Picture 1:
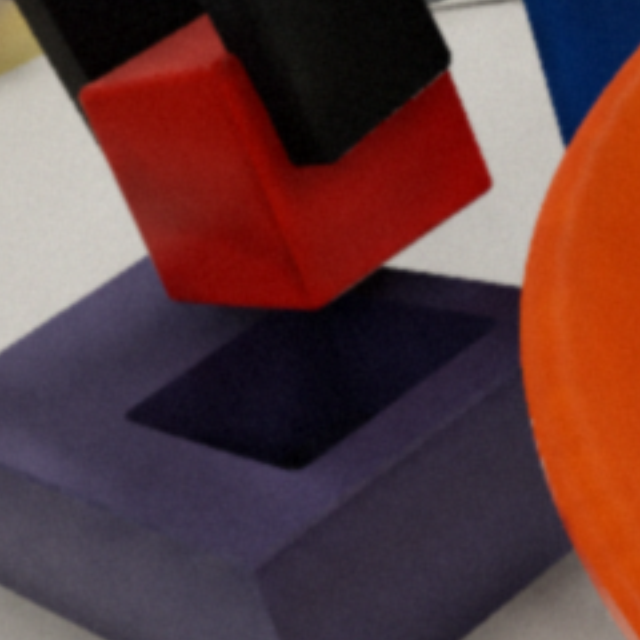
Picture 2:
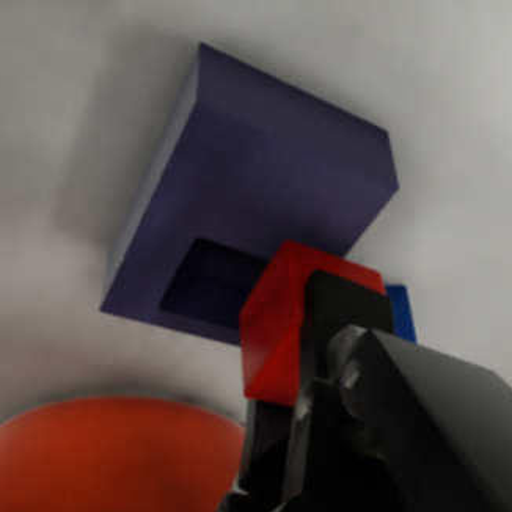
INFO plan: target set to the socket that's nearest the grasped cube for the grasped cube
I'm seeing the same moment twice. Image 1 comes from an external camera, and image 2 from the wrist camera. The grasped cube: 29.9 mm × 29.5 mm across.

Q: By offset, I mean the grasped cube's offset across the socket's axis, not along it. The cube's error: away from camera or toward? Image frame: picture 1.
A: Away from the camera.
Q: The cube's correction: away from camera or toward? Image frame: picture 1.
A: Toward the camera.
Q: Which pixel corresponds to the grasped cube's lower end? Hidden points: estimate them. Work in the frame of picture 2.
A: (308, 292)
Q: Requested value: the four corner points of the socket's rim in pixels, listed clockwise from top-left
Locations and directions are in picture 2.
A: (195, 235), (306, 272), (258, 335), (155, 308)
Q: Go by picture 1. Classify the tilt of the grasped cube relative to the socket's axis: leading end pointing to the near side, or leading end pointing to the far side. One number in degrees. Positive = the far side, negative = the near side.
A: -5
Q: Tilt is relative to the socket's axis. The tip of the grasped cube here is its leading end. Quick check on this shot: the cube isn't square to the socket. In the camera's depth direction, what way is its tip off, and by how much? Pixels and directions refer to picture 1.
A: Toward the camera, 5°
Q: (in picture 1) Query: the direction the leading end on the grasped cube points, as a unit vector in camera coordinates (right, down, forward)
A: [0.44, 0.84, 0.33]
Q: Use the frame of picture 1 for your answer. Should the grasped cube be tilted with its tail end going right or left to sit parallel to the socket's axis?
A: Right
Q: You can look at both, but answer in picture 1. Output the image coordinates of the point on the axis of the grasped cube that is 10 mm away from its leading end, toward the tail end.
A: (295, 175)
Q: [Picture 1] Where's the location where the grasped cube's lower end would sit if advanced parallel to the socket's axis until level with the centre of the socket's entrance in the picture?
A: (336, 280)
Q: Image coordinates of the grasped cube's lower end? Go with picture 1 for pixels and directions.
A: (326, 249)
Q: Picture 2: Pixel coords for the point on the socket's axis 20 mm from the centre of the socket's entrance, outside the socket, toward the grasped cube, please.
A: (228, 349)
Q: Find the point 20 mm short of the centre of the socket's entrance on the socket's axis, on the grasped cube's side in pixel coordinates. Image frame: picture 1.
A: (247, 213)
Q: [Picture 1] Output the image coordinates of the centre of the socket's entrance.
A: (303, 371)
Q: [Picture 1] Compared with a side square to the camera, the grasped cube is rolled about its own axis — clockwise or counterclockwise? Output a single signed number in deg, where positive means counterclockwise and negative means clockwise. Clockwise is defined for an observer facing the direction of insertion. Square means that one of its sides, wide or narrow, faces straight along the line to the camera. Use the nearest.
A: 34
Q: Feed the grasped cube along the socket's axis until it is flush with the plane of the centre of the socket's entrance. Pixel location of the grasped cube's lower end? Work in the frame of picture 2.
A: (307, 280)
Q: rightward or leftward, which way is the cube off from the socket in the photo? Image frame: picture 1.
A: rightward
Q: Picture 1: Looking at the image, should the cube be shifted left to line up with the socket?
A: Yes
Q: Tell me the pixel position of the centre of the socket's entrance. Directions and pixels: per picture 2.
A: (229, 290)
